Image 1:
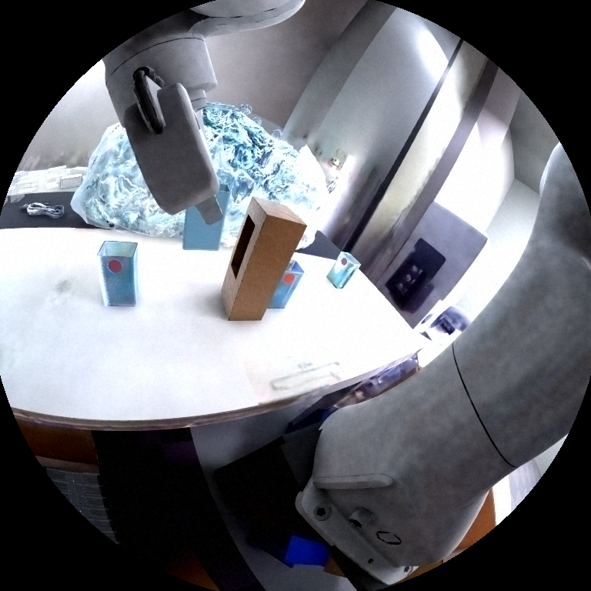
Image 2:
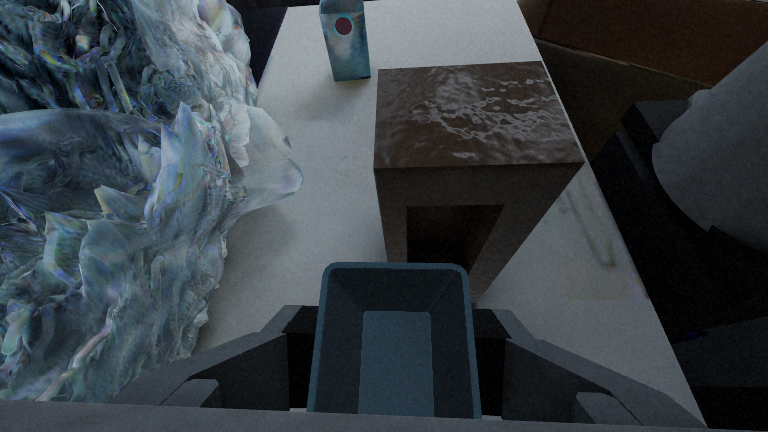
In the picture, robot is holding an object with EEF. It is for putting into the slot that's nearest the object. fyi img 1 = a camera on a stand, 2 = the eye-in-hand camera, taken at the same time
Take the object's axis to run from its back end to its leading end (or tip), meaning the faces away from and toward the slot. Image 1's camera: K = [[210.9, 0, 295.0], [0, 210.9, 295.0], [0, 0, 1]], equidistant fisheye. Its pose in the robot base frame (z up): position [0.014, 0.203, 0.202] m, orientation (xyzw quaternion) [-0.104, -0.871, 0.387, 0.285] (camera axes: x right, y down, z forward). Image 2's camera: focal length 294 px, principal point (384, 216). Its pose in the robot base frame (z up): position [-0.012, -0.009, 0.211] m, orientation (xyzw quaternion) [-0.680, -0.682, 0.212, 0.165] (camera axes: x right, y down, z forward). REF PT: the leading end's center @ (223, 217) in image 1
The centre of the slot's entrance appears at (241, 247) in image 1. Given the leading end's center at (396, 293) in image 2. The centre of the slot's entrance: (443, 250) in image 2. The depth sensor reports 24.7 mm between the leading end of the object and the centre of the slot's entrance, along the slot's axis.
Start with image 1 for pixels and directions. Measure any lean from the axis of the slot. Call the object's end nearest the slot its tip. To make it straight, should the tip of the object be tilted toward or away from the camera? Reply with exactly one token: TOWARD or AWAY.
AWAY
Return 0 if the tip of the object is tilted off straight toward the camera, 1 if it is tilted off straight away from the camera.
0
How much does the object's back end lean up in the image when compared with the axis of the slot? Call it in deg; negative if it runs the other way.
-5
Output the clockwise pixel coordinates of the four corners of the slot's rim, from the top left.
(248, 213), (255, 225), (235, 280), (230, 264)
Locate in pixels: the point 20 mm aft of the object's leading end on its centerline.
(205, 216)
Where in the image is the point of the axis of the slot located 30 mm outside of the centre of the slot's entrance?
(215, 243)
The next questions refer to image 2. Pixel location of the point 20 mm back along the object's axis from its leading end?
(395, 364)
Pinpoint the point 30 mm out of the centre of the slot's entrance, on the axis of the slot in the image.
(450, 325)
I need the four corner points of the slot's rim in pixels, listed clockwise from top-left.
(406, 206), (505, 204), (467, 277), (406, 277)
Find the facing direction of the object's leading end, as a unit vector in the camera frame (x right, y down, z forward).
[0.03, -0.90, 0.43]
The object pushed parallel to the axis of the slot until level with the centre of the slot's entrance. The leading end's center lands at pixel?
(396, 224)
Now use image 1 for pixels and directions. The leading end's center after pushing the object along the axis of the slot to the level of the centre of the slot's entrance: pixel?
(244, 221)
